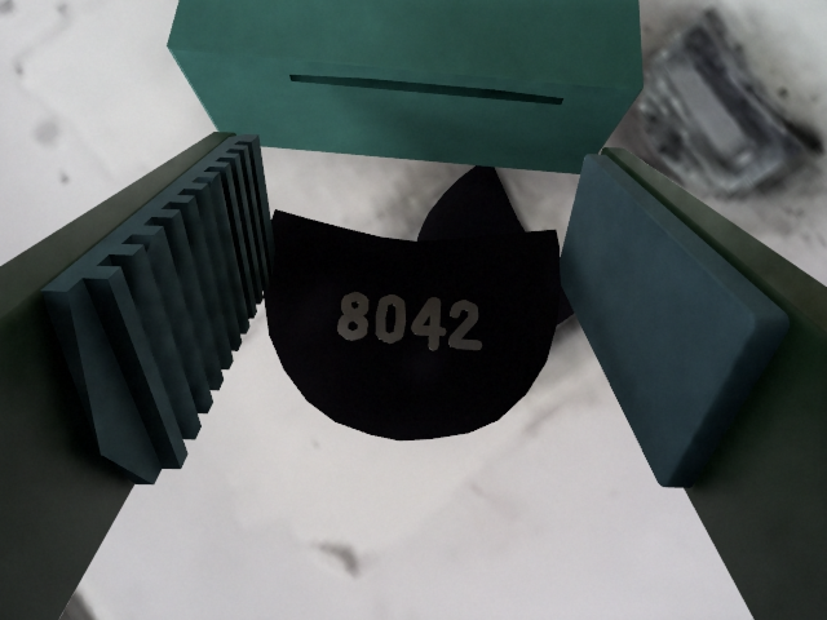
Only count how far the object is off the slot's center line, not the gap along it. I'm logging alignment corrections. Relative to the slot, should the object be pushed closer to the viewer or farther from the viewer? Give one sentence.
It should be pushed closer to the viewer.

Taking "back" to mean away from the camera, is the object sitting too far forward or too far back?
too far back

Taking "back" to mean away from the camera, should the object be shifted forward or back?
forward
